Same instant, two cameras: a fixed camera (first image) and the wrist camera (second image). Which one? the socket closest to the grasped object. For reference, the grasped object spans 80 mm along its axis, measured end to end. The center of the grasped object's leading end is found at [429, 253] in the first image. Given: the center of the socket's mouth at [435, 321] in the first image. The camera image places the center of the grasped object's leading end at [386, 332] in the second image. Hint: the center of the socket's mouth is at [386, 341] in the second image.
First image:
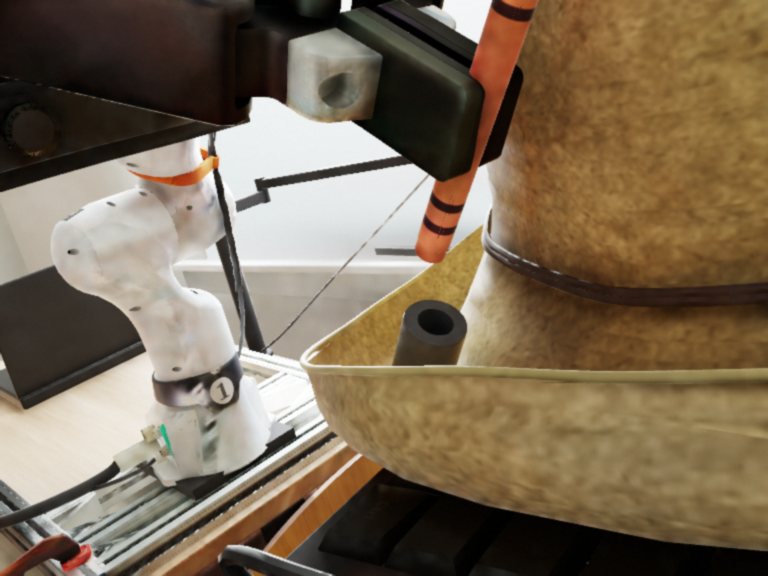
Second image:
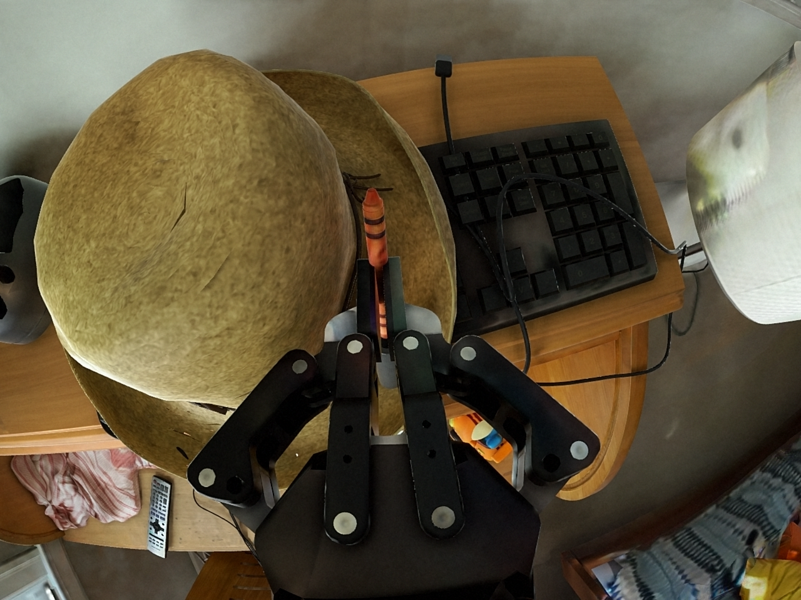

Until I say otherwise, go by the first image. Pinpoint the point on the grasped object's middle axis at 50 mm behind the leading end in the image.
[493, 64]
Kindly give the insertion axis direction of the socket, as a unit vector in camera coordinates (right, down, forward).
[-0.15, 0.73, 0.66]
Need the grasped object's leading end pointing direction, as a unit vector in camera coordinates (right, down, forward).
[-0.20, 0.69, 0.70]
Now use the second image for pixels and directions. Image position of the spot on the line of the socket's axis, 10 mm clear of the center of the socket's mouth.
[385, 330]
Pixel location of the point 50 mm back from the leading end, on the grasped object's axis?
[377, 254]
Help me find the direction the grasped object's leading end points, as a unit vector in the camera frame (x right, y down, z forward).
[0.04, 0.69, 0.73]
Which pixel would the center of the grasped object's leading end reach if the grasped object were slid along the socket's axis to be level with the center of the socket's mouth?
[388, 351]
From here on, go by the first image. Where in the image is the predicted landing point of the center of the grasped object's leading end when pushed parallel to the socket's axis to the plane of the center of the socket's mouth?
[416, 307]
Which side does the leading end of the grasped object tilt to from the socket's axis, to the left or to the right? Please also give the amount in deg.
left, 4°
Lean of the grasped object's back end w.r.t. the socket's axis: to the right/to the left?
right
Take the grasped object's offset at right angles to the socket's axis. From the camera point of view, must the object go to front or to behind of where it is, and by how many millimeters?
To front, 3.4 mm
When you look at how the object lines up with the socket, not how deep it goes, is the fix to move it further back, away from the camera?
No
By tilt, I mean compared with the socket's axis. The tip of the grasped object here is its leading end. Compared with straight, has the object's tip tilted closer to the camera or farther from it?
Farther from the camera.
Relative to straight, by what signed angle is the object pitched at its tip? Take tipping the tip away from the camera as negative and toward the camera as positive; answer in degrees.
-3°
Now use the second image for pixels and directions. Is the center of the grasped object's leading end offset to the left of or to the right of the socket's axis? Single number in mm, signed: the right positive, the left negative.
0.1
